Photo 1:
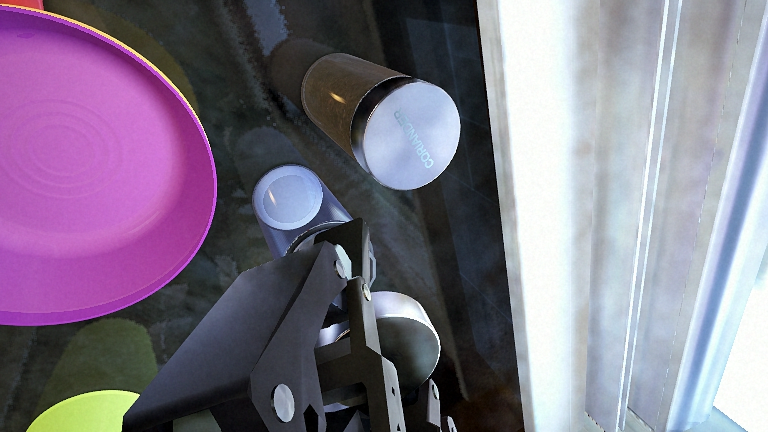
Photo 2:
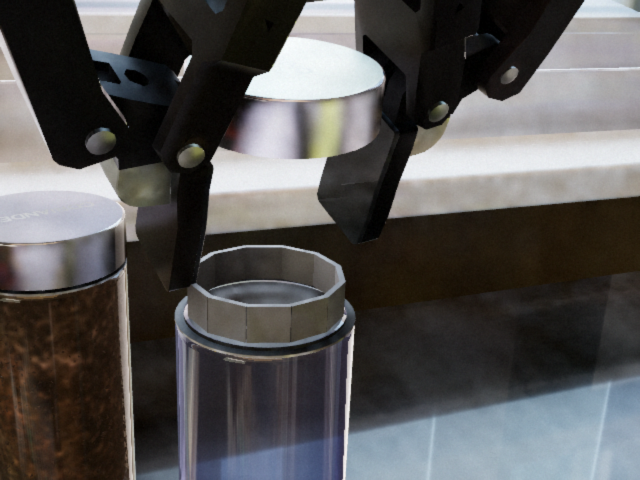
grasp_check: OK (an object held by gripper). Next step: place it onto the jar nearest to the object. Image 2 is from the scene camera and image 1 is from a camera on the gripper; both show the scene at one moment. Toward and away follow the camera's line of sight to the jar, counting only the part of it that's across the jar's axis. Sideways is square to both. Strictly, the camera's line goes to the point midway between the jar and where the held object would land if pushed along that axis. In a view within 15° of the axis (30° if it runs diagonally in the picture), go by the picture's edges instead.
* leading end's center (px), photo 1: (372, 339)
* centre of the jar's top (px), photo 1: (336, 278)
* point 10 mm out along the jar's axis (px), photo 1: (344, 291)
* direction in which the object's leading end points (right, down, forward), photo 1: [-0.27, -0.47, 0.84]
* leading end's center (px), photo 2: (282, 119)
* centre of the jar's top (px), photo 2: (266, 273)
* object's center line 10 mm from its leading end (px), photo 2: (285, 75)
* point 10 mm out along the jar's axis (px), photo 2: (267, 233)
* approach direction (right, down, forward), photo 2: [-0.04, 0.93, 0.36]
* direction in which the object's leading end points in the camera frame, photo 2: [-0.07, 0.87, 0.49]
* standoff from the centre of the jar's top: 37 mm
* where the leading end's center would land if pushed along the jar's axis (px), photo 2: (278, 271)
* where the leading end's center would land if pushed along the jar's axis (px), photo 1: (339, 283)
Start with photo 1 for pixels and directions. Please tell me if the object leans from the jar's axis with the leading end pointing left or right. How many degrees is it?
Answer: right, 9°
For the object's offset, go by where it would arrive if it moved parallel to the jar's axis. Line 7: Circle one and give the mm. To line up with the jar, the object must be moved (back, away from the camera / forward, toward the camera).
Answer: Forward, toward the camera, 3 mm
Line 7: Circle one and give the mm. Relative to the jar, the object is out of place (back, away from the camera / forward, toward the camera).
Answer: Back, away from the camera, 3 mm
